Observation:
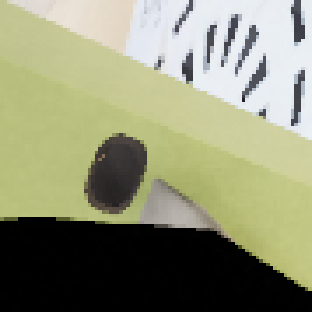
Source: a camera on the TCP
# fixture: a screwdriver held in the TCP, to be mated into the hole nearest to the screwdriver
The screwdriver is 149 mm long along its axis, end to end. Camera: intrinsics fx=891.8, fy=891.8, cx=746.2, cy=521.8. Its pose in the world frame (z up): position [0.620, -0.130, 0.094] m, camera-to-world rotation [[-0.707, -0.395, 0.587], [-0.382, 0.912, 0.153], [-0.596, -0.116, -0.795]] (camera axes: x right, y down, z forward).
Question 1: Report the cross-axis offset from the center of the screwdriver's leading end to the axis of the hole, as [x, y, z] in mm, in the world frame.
[-0.5, -1.8, 4.5]
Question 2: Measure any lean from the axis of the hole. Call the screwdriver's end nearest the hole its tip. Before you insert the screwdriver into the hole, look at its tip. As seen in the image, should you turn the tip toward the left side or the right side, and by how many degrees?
The right side, 14 degrees
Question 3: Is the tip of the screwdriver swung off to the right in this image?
No.
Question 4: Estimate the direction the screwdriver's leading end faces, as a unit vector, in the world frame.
[0.96, -0.17, 0.23]
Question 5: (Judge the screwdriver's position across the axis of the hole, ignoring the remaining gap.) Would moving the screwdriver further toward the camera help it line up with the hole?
Yes
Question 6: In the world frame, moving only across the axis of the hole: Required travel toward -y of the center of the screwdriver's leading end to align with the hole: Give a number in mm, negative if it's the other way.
1.8
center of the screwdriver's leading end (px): (149, 201)
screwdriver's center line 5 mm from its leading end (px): (168, 217)
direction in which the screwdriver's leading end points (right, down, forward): [-0.75, -0.56, 0.35]
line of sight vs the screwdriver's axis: 33°
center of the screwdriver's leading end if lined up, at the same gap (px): (116, 175)
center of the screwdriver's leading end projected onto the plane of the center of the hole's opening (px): (148, 200)
